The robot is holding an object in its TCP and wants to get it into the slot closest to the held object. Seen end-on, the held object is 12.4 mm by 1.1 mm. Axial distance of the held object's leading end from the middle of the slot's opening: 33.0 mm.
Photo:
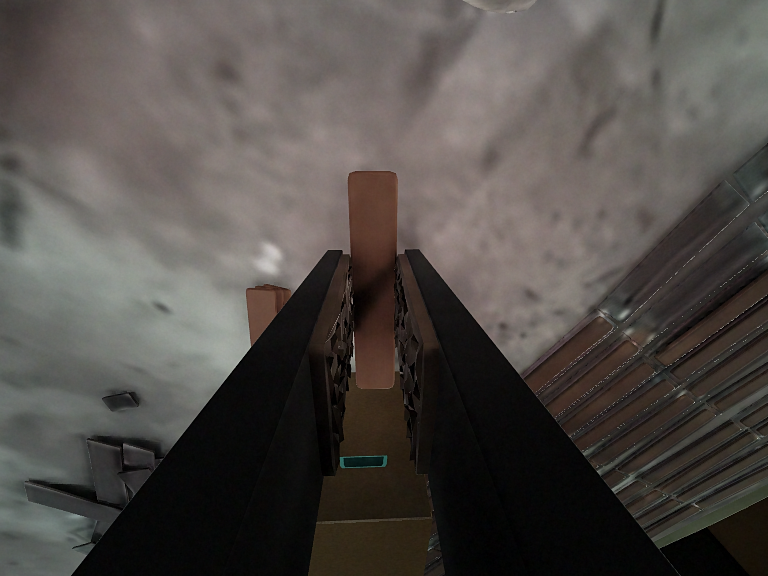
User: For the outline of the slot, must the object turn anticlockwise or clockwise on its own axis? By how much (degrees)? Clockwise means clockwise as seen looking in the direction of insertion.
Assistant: 2.2° anticlockwise

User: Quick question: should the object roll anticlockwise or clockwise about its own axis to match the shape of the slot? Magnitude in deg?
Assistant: 2.2° anticlockwise

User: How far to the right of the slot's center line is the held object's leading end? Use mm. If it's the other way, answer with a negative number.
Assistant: 4.1

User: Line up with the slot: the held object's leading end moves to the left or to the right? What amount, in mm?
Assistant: 4.1 mm left

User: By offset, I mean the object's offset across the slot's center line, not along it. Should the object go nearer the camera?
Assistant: Yes

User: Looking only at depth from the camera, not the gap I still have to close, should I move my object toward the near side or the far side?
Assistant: Toward the near side.

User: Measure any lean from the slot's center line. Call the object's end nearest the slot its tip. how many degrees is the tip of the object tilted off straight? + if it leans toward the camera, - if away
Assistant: +3.9°

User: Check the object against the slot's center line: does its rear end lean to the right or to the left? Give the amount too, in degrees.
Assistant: 0.9° left
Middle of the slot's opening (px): (363, 461)
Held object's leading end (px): (375, 388)
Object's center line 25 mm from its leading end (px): (374, 320)
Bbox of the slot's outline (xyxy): [343, 456, 383, 467]
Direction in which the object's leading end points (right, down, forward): [0.00, 0.93, 0.37]
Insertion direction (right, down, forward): [-0.02, 0.90, 0.43]
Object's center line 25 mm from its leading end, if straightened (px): (375, 323)
